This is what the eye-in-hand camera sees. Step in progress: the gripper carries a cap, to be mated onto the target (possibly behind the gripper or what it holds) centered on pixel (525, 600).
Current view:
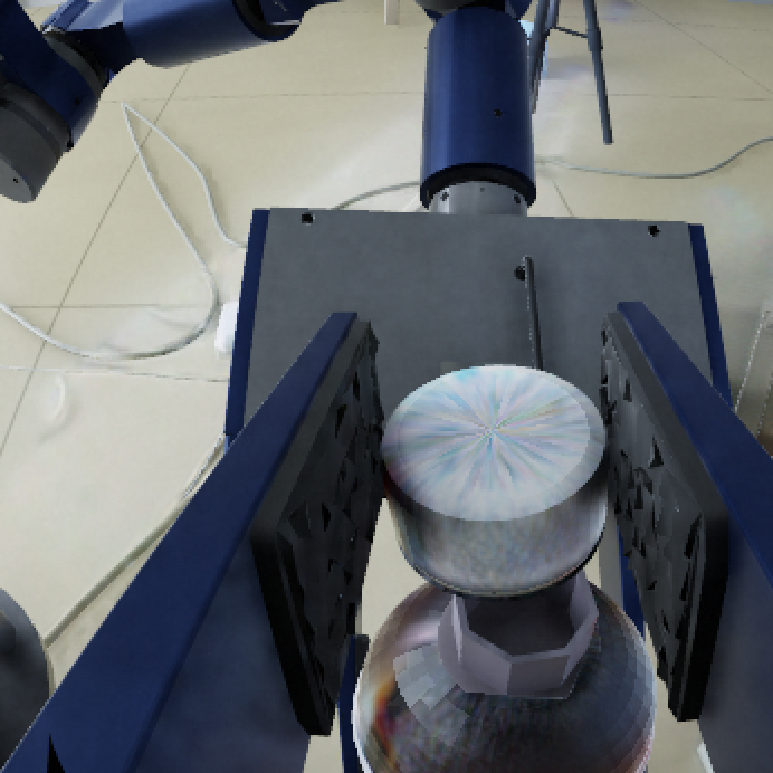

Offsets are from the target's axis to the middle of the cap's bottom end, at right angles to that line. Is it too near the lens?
Yes
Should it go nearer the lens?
No
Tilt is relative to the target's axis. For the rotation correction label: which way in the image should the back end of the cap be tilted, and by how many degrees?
Right, 7°
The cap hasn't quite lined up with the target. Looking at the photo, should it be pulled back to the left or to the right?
It should be pulled back to the right.
